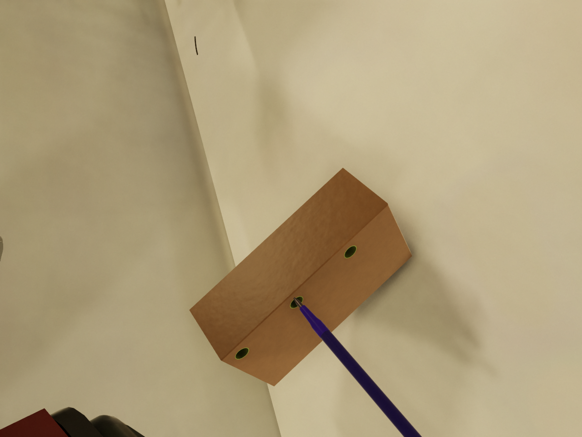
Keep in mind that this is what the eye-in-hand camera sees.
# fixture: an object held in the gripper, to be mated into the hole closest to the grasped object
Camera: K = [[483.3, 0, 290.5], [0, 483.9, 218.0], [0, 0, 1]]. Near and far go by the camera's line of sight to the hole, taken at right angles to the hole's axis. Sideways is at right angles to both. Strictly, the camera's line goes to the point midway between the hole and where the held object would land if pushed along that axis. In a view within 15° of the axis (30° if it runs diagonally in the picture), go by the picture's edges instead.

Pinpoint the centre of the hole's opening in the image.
(296, 302)
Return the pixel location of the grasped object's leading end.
(294, 298)
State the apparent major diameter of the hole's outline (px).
15 px
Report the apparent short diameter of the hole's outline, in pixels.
7 px
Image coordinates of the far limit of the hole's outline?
(299, 305)
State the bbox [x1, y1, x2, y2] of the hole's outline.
[290, 296, 302, 307]
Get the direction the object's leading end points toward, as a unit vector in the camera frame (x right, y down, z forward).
[-0.55, -0.55, 0.63]
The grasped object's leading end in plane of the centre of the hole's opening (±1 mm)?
no
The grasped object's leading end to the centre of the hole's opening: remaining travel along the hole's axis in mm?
3.4 mm
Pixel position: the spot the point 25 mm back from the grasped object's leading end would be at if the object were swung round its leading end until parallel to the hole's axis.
(335, 346)
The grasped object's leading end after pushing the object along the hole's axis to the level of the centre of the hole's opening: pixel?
(289, 292)
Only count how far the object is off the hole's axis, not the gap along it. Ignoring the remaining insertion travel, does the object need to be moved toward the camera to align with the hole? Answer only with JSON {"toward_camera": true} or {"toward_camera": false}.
{"toward_camera": false}
